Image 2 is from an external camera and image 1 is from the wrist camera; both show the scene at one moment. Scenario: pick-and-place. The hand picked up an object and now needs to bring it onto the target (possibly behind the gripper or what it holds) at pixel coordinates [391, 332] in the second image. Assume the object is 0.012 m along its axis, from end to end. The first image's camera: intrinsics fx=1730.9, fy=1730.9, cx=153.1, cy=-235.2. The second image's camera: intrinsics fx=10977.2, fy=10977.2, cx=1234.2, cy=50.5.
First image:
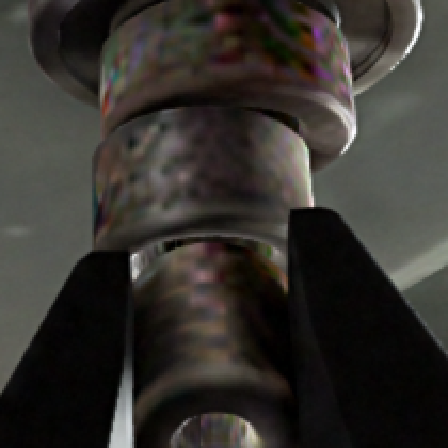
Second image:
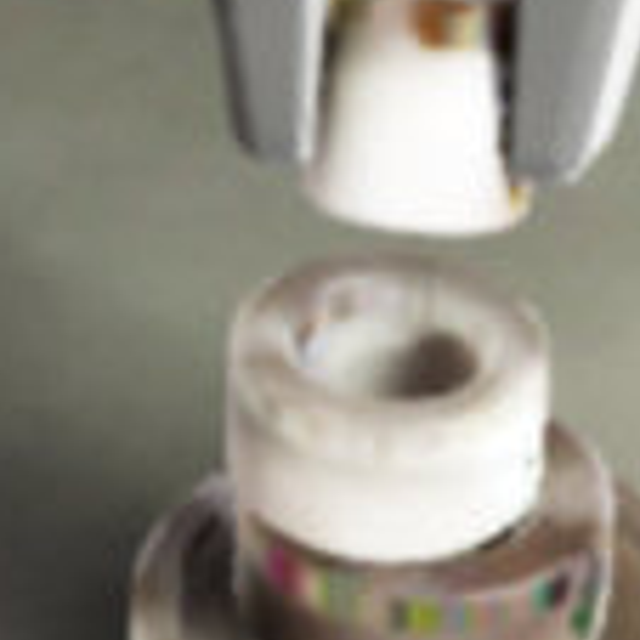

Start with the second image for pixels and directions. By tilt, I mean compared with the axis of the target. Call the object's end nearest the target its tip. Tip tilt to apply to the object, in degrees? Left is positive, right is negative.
-3°
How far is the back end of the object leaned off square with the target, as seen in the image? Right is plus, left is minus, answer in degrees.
3°
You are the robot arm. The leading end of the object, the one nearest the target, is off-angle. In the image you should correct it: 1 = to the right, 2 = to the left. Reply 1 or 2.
1
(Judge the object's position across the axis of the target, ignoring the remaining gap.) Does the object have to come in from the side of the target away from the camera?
Yes
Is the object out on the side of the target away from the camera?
Yes
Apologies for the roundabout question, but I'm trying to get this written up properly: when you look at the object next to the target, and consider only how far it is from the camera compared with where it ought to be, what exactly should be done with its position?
Move it closer to the camera
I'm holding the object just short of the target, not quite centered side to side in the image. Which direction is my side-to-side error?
Rightward.
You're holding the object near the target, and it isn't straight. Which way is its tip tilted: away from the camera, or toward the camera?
toward
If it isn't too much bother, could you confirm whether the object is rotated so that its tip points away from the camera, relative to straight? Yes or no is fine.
No
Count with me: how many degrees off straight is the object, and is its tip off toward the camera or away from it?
25 degrees, toward the camera.
